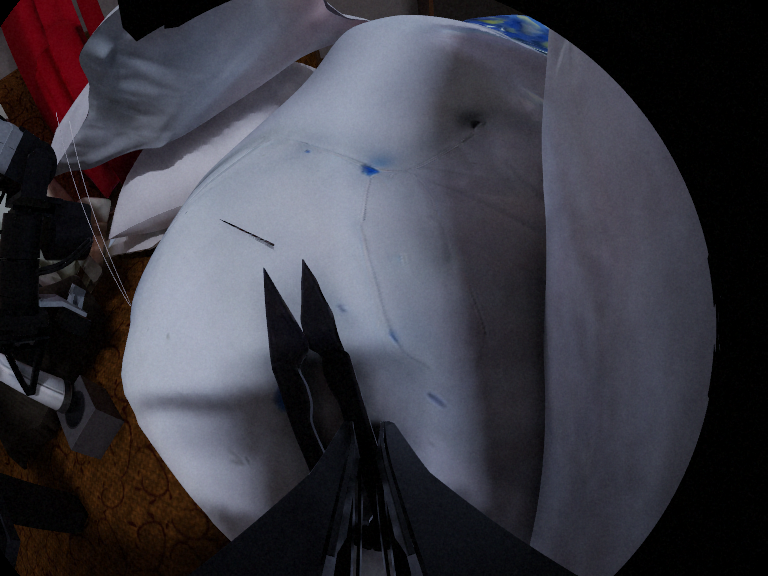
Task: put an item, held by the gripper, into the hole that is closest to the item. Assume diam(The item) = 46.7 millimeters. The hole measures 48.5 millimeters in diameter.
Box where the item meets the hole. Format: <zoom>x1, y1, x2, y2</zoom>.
<zoom>10, 360, 110, 460</zoom>
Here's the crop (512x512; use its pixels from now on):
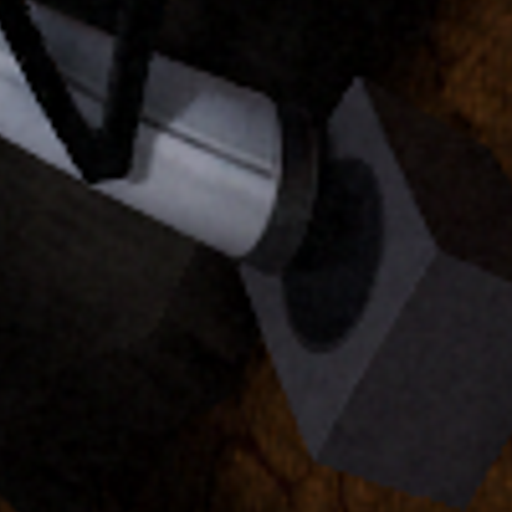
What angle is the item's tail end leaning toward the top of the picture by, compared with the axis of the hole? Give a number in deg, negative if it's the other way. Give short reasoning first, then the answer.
Leading end at x=281, y=189
30 mm back along its center line: x=192, y=151
If it were straight, that would be at x=196, y=144
The difference has a component of 8.6 px toward the bottom of the picture
At about 3.79 px/mm, that's 8.6 / 3.79 = 2.3 mm
Its tail end leans asin(2.3 / 30) = 4° that way, so its leading end points toward the top of the picture
Final answer: -4
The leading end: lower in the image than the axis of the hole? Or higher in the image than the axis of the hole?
higher
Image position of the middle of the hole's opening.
x=331, y=253
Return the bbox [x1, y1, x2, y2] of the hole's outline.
[286, 164, 381, 345]
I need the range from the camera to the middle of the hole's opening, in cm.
48.5 cm
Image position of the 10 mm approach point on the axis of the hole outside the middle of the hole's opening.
x=302, y=239
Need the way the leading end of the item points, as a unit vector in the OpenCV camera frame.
[0.17, 0.51, 0.85]
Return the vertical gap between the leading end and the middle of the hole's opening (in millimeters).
5.1 mm
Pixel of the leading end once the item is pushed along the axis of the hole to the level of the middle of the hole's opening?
x=295, y=196
